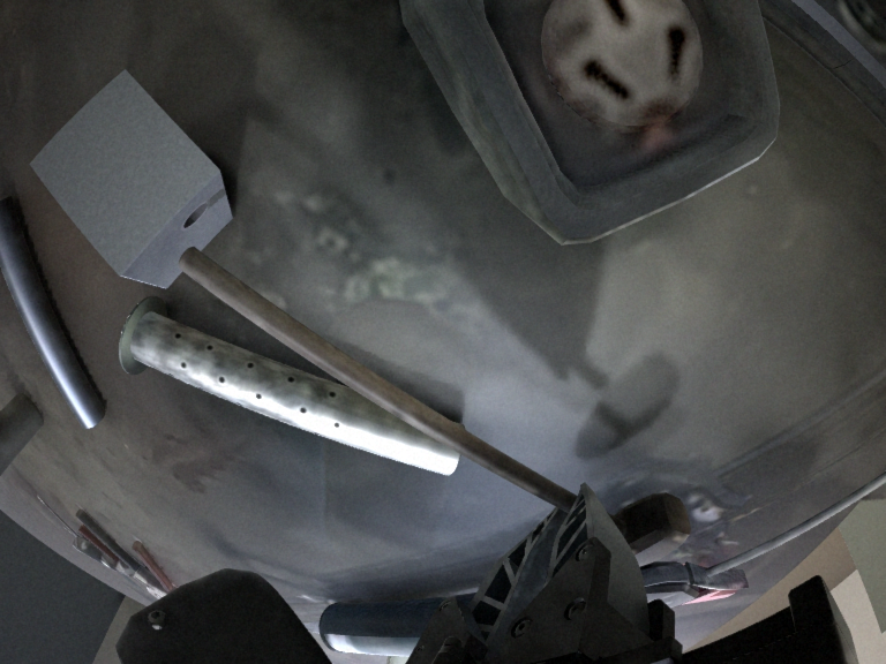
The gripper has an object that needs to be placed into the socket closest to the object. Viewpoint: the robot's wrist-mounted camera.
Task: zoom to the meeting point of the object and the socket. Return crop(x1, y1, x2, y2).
crop(90, 140, 270, 320)
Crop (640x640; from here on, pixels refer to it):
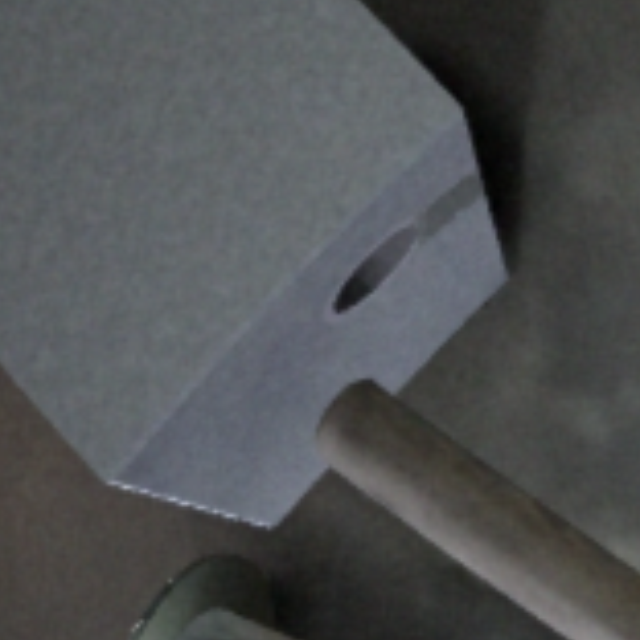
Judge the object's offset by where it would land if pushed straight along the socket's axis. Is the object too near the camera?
Yes
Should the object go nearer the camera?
No
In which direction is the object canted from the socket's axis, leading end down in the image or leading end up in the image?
down
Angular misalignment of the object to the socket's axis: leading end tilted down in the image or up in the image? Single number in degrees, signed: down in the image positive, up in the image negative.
9
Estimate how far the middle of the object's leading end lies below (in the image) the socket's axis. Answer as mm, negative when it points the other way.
10.0
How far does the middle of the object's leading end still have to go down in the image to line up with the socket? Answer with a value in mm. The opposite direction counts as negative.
-10.0
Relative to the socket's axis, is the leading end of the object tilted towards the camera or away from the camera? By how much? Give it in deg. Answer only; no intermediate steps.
away, 5°
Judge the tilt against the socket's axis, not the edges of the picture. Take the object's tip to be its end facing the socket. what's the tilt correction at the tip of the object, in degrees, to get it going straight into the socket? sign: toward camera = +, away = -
+5°
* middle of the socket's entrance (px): (375, 269)
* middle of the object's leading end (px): (337, 412)
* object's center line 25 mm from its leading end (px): (592, 590)
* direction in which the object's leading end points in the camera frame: [-0.79, -0.54, -0.28]
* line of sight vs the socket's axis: 74°
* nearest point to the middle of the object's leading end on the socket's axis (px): (434, 330)
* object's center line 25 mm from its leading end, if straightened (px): (561, 634)
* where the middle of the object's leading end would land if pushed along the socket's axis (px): (275, 348)
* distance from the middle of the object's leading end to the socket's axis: 11.3 mm
